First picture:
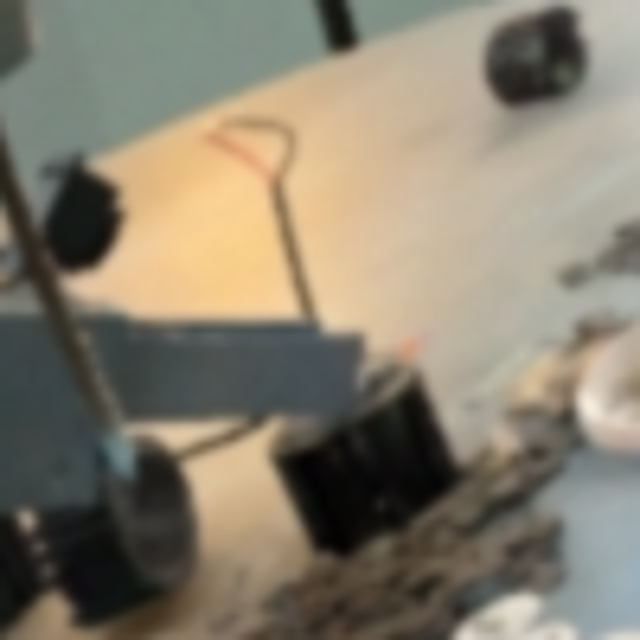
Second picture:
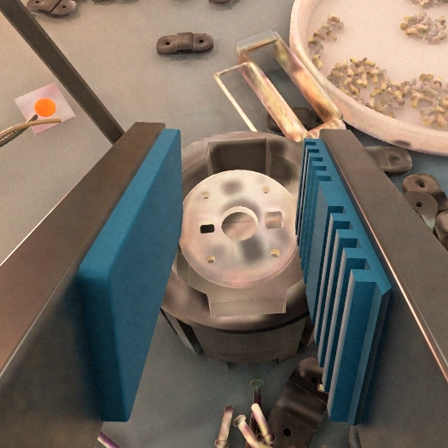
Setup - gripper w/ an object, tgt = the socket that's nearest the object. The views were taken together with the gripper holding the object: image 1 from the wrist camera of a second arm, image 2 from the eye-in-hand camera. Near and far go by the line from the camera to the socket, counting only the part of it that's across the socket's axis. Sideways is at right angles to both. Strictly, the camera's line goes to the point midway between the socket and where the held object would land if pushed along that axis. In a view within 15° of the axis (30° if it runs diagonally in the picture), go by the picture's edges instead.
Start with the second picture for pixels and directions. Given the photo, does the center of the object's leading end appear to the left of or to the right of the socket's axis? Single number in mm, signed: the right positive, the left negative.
-1
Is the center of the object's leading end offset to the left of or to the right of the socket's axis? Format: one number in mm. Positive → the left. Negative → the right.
1
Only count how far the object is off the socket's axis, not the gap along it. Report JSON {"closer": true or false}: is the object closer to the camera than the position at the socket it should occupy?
{"closer": true}
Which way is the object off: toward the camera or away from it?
Toward the camera, 4 mm.
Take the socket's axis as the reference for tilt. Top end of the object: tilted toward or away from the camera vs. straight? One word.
toward
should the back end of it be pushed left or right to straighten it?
left
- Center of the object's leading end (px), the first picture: (326, 404)
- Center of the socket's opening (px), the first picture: (340, 404)
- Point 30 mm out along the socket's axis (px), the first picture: (303, 313)
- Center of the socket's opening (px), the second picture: (241, 217)
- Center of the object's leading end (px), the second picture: (239, 228)
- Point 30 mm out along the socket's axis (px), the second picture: (234, 126)
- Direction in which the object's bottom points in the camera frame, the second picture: [-0.01, 0.44, 0.90]
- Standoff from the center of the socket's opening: 2 mm
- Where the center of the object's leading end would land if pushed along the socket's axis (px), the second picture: (239, 233)
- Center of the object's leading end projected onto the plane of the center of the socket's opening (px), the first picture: (329, 412)
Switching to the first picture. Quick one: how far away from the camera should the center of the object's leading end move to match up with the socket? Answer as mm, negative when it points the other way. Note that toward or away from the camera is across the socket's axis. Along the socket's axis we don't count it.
1
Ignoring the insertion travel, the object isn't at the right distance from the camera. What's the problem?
It's too close to the camera.
